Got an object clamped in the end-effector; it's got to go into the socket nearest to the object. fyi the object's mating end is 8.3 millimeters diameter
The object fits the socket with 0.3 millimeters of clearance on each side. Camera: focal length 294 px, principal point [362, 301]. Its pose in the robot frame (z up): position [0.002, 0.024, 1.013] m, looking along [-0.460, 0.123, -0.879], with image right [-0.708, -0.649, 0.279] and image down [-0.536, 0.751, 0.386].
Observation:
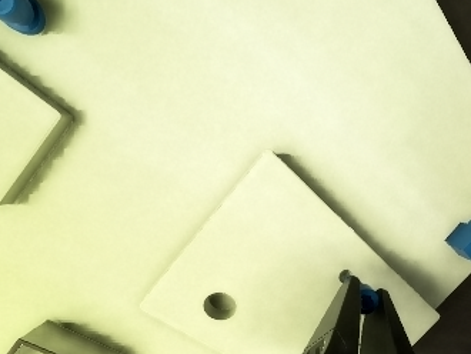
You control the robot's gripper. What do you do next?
Shift the object 1.9 mm right and 3.7 mm down in the image. Then push it straight in.

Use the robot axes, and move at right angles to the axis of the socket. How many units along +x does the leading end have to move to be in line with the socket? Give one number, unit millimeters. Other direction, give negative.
-4.0

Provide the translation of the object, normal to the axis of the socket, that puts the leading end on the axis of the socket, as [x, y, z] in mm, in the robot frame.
[-4.0, 1.4, 0.0]

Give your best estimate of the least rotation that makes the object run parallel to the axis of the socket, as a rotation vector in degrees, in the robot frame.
[0, -1, 0]

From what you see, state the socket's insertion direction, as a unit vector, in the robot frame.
[0.00, 0.00, -1.00]
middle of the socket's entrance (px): [346, 276]
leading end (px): [351, 282]
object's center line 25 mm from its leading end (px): [363, 299]
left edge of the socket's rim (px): [339, 277]
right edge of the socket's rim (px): [353, 276]
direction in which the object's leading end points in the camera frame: [-0.26, -0.38, 0.89]
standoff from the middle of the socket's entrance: 20.1 mm
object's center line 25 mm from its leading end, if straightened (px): [364, 300]
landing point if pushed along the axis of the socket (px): [343, 271]
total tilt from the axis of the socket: 1°
